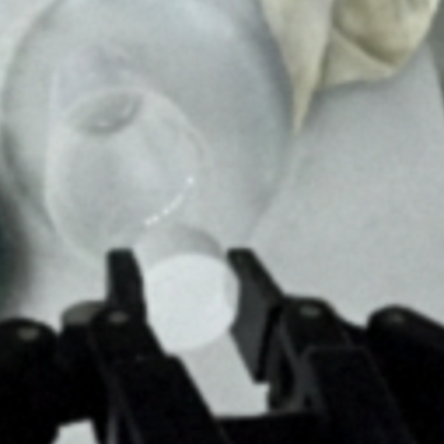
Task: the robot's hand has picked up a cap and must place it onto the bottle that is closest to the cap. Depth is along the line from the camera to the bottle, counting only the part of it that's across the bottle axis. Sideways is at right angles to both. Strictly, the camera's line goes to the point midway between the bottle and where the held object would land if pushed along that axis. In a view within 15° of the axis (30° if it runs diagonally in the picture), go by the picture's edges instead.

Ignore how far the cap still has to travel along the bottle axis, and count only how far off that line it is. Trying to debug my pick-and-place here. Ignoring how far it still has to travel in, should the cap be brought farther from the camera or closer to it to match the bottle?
Farther
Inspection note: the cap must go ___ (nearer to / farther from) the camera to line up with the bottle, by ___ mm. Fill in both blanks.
Farther from, 4.5 mm
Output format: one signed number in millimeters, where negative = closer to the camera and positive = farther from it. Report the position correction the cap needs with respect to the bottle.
4.5
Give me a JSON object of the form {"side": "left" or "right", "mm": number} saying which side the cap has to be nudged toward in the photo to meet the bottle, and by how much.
{"side": "left", "mm": 4.6}
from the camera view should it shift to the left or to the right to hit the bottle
to the left
